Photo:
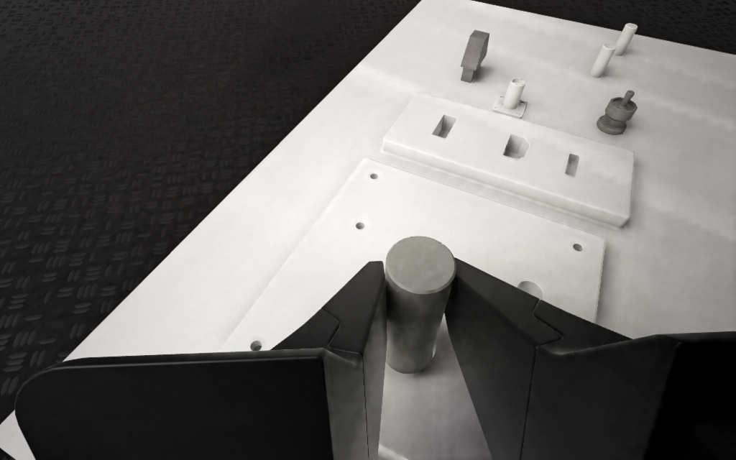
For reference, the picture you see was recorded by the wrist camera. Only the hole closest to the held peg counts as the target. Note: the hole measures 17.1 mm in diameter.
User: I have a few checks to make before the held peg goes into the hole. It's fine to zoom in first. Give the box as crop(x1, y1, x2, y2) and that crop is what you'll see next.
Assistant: crop(310, 210, 520, 420)
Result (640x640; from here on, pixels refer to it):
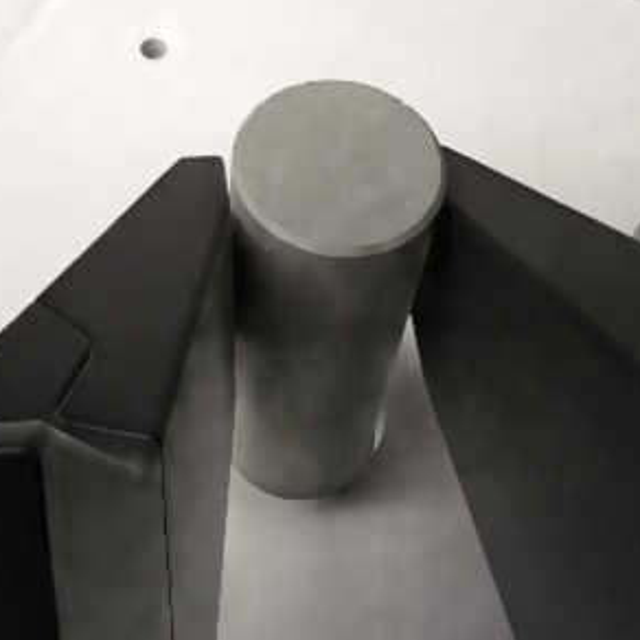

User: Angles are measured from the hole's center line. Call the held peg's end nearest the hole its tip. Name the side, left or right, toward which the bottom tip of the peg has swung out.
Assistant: right

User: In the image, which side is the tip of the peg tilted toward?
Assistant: Right

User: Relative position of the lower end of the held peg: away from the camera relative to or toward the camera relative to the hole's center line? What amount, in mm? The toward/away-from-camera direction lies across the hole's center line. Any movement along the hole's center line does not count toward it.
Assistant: toward, 3 mm

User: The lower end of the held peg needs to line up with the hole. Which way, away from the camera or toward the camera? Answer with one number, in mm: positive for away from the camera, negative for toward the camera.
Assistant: +3

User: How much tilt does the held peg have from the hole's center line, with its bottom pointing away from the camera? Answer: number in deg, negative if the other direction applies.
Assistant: 0
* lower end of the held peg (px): (294, 426)
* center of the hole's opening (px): (305, 404)
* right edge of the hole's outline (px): (383, 427)
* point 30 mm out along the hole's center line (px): (340, 269)
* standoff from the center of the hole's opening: 1 mm
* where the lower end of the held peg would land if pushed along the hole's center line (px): (293, 431)
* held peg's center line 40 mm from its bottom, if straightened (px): (342, 232)
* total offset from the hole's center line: 3 mm
